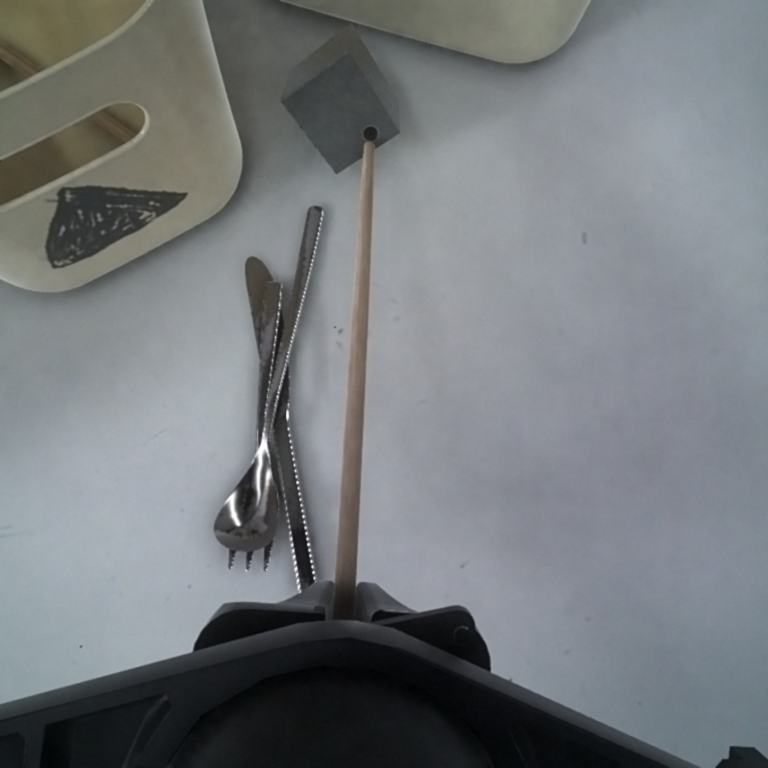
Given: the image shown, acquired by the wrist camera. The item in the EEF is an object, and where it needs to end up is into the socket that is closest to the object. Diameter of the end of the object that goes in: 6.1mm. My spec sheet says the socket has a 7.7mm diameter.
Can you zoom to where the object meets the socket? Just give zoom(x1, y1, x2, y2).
zoom(310, 110, 410, 210)
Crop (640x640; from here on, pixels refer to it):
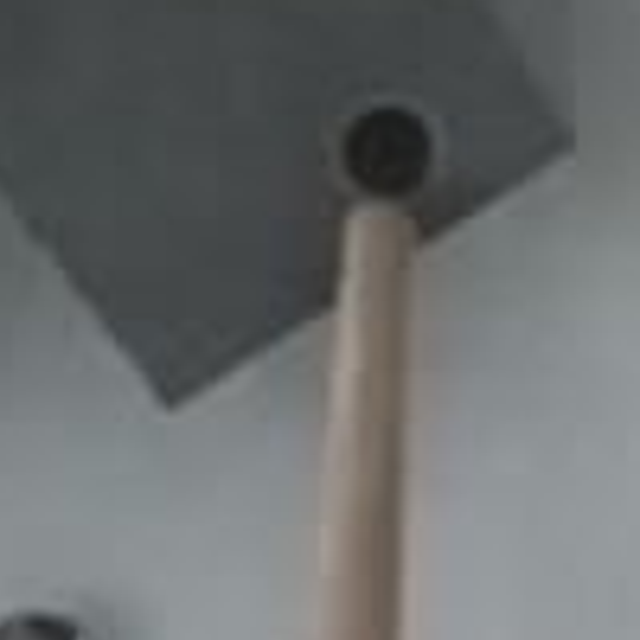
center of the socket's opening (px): (388, 152)
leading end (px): (381, 223)
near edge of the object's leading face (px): (382, 193)
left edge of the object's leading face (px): (346, 221)
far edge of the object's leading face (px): (380, 252)
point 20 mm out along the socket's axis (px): (383, 271)
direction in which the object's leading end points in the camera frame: [0.03, -0.88, 0.47]
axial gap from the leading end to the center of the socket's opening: 3.7 mm
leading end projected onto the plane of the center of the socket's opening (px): (382, 201)
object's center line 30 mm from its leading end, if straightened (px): (374, 410)
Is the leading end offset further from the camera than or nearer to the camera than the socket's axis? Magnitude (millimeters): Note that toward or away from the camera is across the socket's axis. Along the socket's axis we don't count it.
further, 4.0 mm
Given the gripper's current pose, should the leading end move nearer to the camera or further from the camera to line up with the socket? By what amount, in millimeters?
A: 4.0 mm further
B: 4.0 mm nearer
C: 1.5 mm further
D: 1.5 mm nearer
B
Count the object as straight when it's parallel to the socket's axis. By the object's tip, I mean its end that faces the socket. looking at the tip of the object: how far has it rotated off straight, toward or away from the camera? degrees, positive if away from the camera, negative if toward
-13°
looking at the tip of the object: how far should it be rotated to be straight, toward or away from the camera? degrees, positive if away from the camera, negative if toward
+13°
